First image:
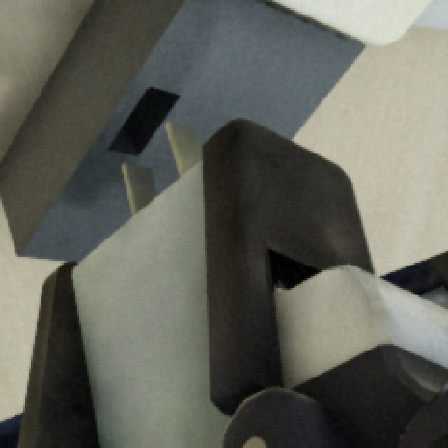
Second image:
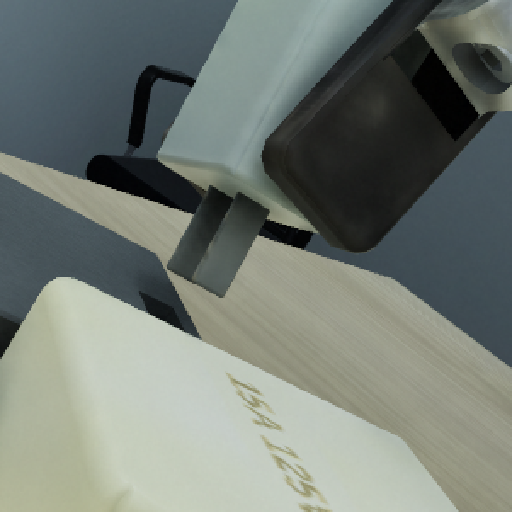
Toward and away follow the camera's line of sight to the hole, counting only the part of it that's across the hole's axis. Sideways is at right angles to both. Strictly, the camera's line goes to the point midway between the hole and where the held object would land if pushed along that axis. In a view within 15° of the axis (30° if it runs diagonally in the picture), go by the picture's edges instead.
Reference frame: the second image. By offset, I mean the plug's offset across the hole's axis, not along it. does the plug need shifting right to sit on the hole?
no
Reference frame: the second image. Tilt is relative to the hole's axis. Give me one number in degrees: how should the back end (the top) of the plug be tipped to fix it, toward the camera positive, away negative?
+13.6°
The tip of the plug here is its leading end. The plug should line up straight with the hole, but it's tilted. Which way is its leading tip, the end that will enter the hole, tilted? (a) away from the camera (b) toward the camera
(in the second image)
b
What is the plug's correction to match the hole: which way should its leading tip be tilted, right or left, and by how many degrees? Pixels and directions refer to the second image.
Left, 4.6 degrees
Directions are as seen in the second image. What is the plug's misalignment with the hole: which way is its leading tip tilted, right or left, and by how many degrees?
Right, 4.6 degrees
